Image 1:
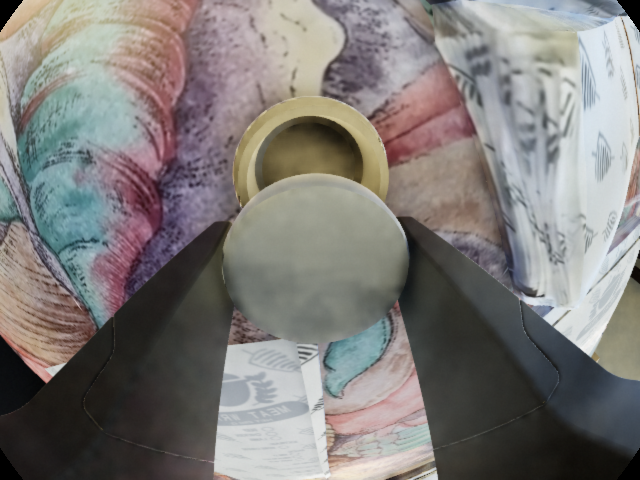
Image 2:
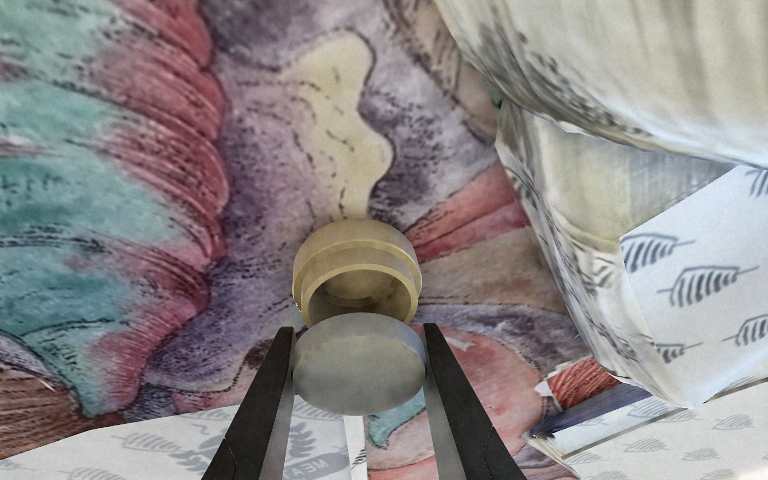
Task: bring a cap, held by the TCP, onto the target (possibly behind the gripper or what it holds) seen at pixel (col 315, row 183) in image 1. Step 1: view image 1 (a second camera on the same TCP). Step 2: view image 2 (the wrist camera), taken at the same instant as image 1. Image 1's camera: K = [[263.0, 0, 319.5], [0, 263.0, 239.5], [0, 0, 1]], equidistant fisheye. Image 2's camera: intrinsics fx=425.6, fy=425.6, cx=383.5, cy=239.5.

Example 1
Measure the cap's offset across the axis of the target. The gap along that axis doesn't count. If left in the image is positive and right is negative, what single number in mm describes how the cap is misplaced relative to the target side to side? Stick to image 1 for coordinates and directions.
+4.2 mm
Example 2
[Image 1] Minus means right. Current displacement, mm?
4.2 mm
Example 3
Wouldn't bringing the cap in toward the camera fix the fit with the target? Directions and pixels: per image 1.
Yes
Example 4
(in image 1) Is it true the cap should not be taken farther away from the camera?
Yes
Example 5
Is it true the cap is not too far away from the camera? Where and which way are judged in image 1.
No
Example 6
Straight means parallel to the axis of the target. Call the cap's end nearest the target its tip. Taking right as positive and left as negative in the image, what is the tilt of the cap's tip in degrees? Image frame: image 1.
3°
